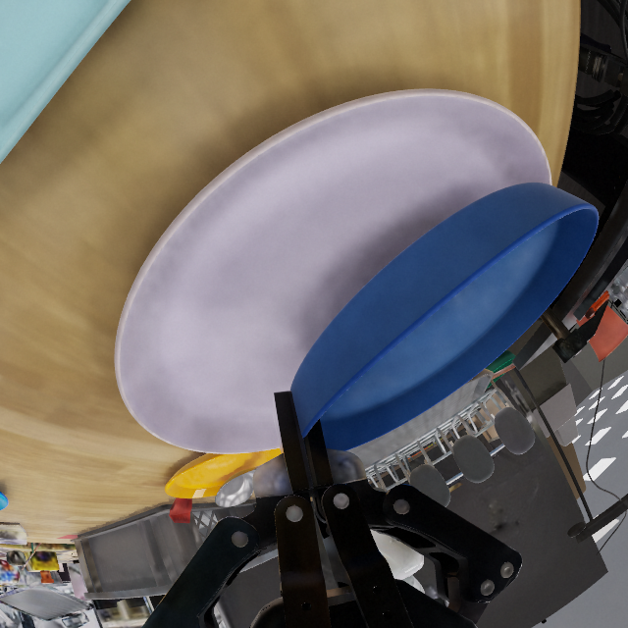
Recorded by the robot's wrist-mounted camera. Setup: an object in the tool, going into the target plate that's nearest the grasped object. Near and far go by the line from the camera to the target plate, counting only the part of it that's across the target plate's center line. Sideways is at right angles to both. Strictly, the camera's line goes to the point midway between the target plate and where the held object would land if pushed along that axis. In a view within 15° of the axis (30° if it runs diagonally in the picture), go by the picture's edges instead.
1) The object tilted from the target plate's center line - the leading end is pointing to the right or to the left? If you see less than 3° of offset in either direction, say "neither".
neither
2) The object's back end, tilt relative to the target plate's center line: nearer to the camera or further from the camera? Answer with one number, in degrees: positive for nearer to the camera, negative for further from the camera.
-3
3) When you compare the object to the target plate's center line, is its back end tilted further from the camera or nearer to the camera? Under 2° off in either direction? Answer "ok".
Further
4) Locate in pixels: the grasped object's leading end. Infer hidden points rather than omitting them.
(442, 324)
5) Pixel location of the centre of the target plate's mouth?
(380, 344)
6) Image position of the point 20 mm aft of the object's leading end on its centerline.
(465, 354)
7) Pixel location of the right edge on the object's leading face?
(552, 230)
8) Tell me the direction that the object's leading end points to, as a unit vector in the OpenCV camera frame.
[-0.44, -0.73, 0.52]
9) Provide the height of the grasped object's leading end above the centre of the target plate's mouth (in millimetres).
8.6 mm
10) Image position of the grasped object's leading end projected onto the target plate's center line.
(389, 358)
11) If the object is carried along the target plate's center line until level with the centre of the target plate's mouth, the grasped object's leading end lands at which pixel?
(432, 312)
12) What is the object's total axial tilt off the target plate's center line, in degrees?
3°
